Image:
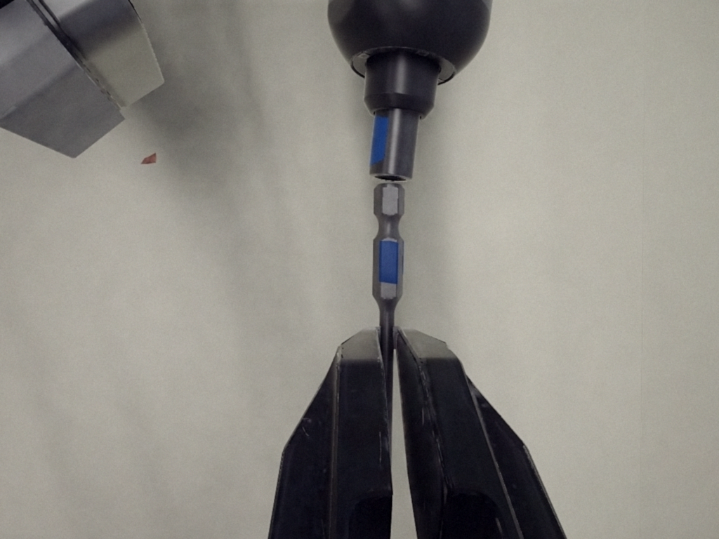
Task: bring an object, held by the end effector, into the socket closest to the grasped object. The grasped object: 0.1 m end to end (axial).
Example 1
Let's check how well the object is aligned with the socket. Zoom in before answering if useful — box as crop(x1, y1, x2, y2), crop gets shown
crop(310, 130, 490, 310)
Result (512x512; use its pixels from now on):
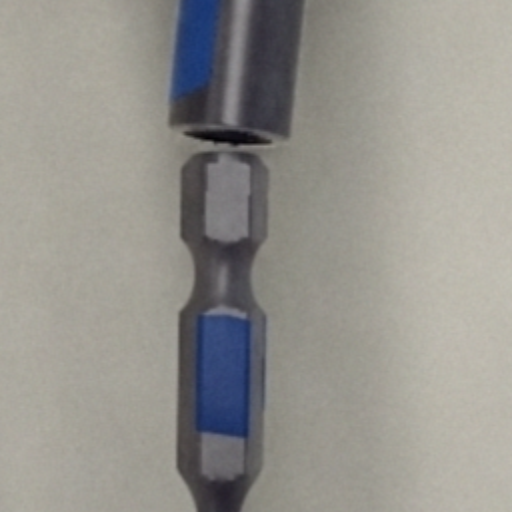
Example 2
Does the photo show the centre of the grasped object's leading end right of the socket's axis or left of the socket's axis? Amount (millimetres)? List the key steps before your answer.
Leading end at [225, 154], socket at [227, 138]
Gap along the axis ≈ 1.5 mm
Pushed straight in, it lands at [227, 134]
Its miss has a component of 1.0 px left
Scale that way ≈ 12.42 px/mm
Offset = 1.0 / 12.42 = 0.1 mm
So: left, 0.1 mm
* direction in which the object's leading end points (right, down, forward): [0.01, -1.00, -0.07]
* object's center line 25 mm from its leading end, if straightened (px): [190, 461]
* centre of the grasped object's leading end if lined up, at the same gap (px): [225, 157]
